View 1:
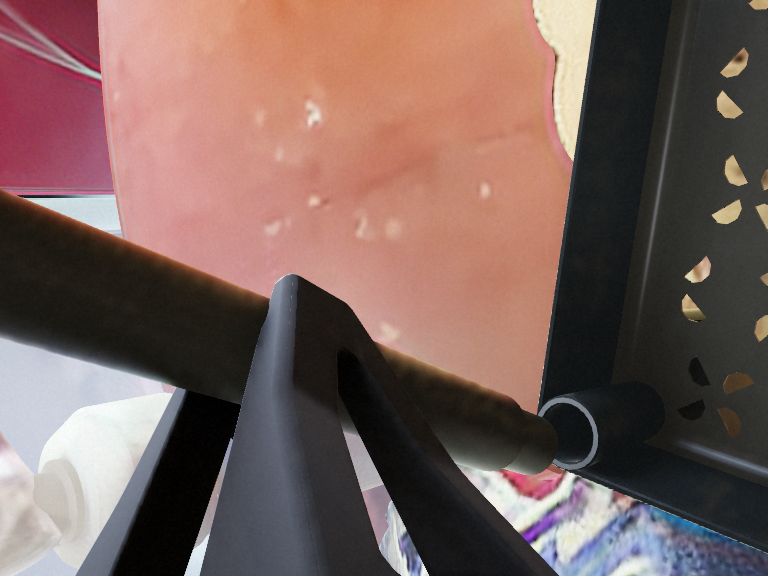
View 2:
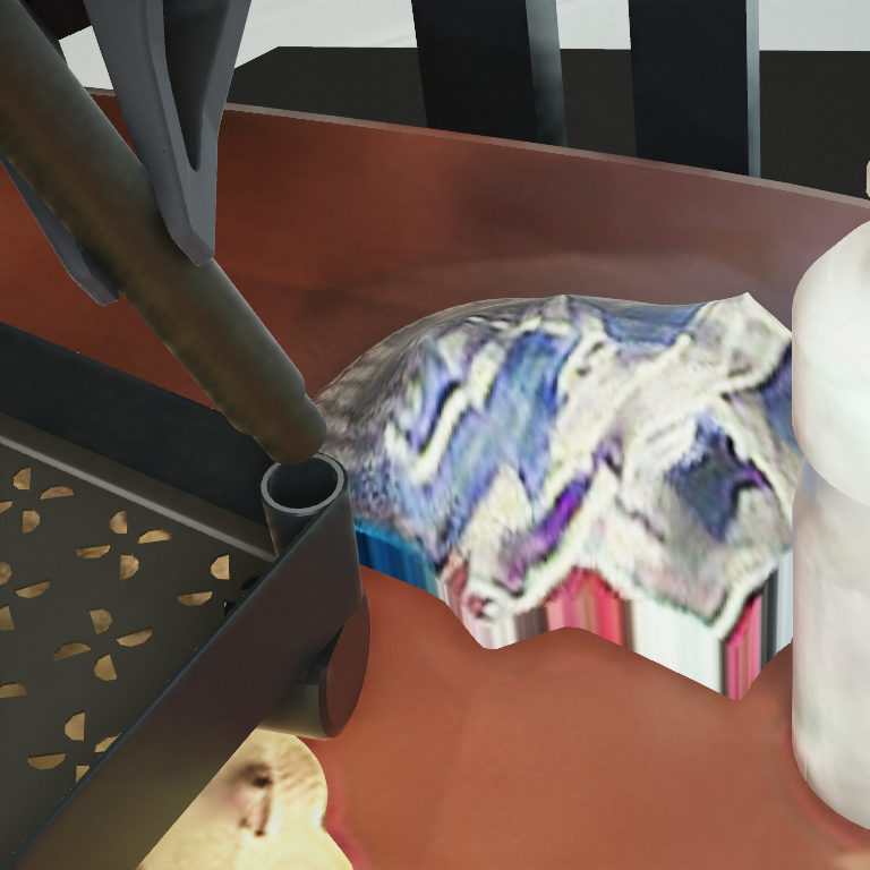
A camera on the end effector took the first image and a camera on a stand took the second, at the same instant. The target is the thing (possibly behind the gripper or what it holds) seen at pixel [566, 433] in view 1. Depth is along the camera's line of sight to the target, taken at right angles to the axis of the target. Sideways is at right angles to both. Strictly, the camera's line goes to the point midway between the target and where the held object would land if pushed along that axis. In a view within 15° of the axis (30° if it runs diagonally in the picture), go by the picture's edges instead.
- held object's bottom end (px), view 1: [532, 445]
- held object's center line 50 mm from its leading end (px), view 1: [399, 400]
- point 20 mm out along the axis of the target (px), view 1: [516, 449]
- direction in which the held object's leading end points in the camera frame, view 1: [0.61, 0.30, 0.73]
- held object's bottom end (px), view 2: [295, 435]
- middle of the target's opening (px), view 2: [302, 482]
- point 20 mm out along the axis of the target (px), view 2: [288, 413]
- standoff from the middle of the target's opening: 13.4 mm
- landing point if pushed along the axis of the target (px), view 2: [305, 481]
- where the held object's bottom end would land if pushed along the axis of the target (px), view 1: [564, 434]

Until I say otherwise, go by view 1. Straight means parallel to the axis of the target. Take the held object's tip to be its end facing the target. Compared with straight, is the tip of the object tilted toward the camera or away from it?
The tip is tilted 12° away from the camera.

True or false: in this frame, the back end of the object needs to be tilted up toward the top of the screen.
False

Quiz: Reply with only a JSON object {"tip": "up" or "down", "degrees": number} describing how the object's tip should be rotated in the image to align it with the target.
{"tip": "up", "degrees": 18}
